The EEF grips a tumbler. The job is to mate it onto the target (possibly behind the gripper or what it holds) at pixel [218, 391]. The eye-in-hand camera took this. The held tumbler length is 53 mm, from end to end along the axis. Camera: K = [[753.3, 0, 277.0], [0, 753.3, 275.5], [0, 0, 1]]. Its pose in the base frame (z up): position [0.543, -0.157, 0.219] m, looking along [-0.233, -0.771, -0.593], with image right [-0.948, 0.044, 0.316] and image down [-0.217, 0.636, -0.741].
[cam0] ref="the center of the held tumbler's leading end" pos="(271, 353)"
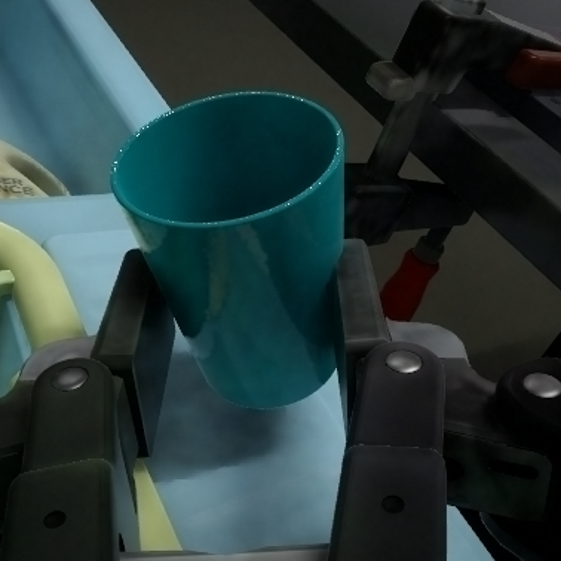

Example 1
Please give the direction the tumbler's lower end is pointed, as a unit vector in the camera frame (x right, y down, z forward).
[0.14, 0.73, 0.67]
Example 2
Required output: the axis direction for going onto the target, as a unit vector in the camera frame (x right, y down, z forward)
[-0.32, 0.74, 0.59]
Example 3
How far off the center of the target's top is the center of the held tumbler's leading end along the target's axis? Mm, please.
14.6 mm
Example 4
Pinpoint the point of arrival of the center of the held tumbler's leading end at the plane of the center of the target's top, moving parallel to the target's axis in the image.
(251, 396)
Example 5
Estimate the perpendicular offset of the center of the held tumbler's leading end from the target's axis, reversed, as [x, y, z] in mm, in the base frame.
[7.9, 0.3, 0.0]
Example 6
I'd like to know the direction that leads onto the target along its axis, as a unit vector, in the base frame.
[0.00, 0.00, -1.00]
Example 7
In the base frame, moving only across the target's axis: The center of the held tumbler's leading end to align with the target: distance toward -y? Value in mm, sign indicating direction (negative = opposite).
-0.3
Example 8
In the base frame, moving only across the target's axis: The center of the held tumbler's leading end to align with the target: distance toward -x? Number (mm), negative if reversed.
-7.9
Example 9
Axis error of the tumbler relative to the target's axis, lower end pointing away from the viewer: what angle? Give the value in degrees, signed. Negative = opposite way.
12
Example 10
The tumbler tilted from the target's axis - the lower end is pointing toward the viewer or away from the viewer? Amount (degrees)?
Away, 12°
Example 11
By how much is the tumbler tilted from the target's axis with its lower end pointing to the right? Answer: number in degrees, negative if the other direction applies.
25
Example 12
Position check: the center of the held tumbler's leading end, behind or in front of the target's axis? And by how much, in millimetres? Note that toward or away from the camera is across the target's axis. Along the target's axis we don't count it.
Behind, 2.7 mm
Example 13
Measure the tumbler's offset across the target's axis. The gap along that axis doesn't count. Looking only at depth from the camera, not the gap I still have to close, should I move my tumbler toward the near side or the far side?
Toward the near side.
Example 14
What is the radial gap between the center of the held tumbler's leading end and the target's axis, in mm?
7.9 mm
